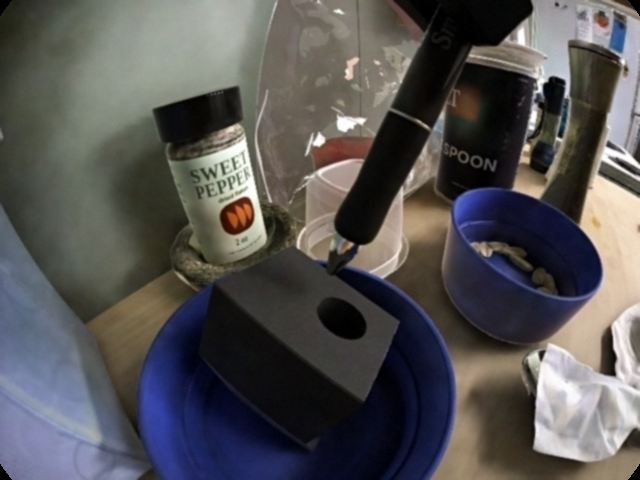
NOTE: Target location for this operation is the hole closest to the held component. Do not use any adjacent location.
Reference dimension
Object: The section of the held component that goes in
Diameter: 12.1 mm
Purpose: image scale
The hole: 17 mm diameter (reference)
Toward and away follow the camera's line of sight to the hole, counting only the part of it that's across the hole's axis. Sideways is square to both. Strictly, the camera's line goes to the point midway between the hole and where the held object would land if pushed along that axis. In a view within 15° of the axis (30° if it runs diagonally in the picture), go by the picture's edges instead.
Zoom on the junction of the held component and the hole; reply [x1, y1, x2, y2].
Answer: [180, 110, 440, 370]
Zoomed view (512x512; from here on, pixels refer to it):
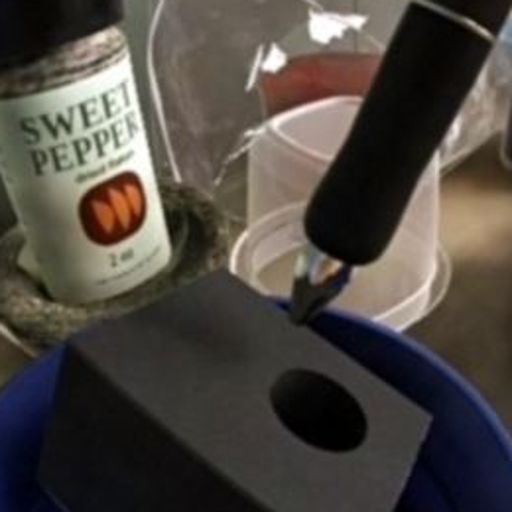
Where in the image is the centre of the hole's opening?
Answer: (319, 408)
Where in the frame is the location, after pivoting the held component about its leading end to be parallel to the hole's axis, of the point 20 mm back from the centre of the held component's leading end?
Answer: (362, 206)
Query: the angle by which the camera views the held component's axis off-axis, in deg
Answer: 57°
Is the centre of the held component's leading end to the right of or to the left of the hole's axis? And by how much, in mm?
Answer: Left, 10 mm
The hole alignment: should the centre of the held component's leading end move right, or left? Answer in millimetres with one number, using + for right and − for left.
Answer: 10
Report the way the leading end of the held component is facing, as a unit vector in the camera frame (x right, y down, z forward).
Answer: [-0.38, 0.80, 0.46]
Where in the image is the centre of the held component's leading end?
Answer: (296, 321)
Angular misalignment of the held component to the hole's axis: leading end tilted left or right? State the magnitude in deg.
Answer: Right, 1°
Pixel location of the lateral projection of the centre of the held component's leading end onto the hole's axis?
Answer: (353, 361)
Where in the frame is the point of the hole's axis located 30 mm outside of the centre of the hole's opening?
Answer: (426, 253)
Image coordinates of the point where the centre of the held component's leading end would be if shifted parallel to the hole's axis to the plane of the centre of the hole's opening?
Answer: (267, 370)
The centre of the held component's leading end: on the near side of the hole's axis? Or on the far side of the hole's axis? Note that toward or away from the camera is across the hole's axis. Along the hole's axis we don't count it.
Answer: Far side
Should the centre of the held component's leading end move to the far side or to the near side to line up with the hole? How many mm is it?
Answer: Near side, 1 mm
